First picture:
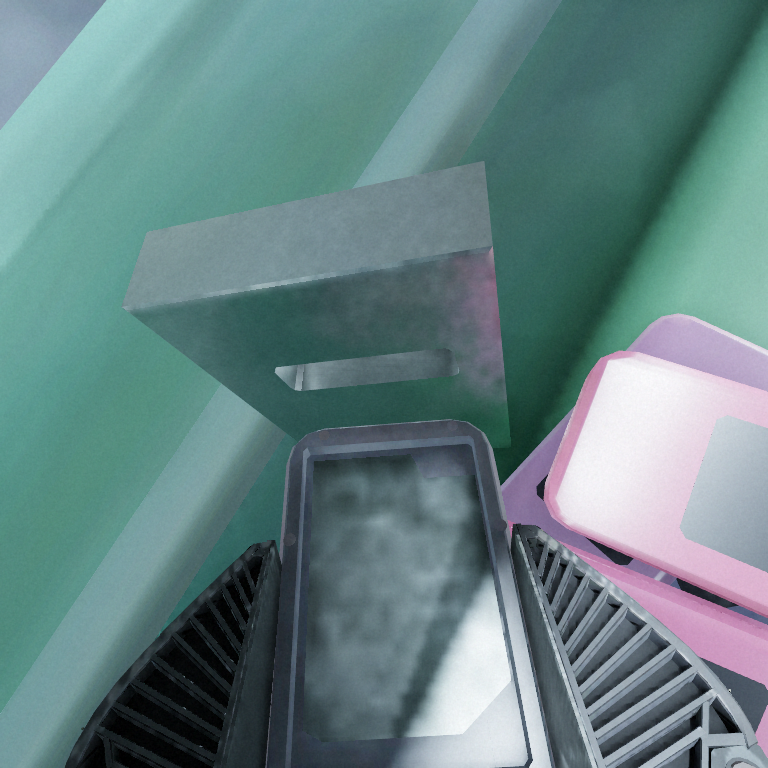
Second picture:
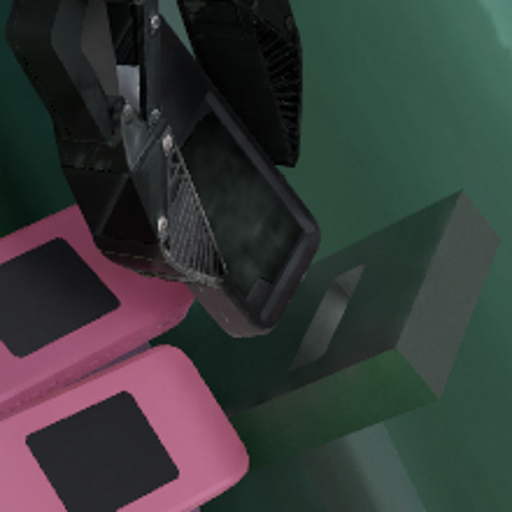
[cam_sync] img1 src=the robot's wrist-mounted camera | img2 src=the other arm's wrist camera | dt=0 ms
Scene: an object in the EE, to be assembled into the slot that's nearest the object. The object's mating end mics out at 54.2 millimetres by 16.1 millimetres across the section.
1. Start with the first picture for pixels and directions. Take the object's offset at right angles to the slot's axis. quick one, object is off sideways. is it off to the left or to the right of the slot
to the right

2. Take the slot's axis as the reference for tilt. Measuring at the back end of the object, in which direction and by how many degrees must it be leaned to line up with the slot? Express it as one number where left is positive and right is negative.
+4°

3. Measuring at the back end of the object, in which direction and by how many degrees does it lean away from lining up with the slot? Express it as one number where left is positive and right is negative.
-4°

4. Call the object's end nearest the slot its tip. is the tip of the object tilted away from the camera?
yes

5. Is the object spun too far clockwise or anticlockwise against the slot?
clockwise

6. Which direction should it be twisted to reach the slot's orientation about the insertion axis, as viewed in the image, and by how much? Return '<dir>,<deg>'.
counterclockwise,12

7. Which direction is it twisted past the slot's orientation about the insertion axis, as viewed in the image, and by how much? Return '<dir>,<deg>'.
clockwise,12
